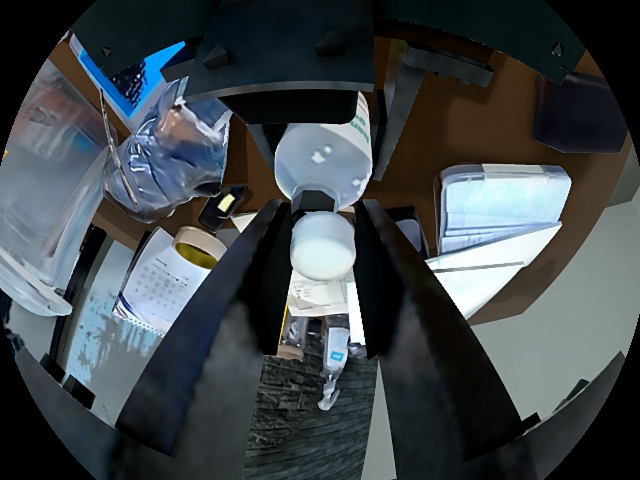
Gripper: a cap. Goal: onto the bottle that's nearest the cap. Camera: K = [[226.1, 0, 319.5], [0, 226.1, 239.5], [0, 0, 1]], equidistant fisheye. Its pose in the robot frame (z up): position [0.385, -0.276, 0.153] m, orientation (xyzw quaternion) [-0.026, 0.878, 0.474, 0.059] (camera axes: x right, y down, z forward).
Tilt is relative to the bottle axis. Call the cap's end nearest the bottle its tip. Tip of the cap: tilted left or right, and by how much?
Left by 4.0°
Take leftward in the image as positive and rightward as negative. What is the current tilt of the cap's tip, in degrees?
4.0°
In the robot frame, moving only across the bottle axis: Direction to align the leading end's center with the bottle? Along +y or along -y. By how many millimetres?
2 mm -y
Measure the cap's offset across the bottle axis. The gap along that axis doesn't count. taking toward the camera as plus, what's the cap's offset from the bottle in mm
-1 mm
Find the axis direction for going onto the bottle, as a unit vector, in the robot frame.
[0.00, 0.00, -1.00]
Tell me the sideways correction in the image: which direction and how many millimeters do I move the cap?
Left, 5 mm
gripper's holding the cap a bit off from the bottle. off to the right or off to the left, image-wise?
to the right
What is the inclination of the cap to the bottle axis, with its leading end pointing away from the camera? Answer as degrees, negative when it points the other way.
17.0
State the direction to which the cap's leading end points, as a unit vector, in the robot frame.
[0.10, 0.28, -0.95]
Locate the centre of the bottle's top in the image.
(311, 223)
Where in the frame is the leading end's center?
(322, 236)
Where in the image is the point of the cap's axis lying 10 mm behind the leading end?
(322, 256)
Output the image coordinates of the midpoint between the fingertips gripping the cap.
(322, 232)
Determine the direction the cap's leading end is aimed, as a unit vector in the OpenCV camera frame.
[0.02, -0.65, 0.76]
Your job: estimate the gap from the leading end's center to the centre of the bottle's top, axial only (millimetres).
4
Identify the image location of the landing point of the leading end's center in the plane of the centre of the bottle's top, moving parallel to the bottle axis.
(324, 227)
